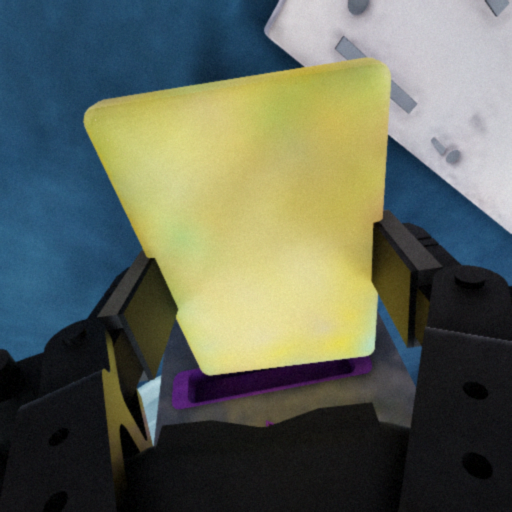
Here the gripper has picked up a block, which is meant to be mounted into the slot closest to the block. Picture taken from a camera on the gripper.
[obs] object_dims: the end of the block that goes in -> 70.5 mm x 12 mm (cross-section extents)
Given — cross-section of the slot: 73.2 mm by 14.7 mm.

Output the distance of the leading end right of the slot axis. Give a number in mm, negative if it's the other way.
8.4
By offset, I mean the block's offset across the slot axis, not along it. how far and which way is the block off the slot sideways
8.4 mm right
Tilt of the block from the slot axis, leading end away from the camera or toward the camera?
toward
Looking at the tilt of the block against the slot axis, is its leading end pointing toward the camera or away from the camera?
toward
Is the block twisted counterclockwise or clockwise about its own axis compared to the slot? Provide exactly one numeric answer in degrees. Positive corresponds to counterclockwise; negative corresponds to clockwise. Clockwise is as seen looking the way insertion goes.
-5
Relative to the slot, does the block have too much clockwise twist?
Yes.
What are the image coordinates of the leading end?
(285, 356)
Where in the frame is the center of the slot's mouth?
(269, 372)
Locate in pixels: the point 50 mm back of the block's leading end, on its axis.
(267, 264)
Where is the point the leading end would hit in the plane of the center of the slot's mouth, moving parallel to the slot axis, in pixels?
(288, 369)
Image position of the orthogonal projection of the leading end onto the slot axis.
(265, 360)
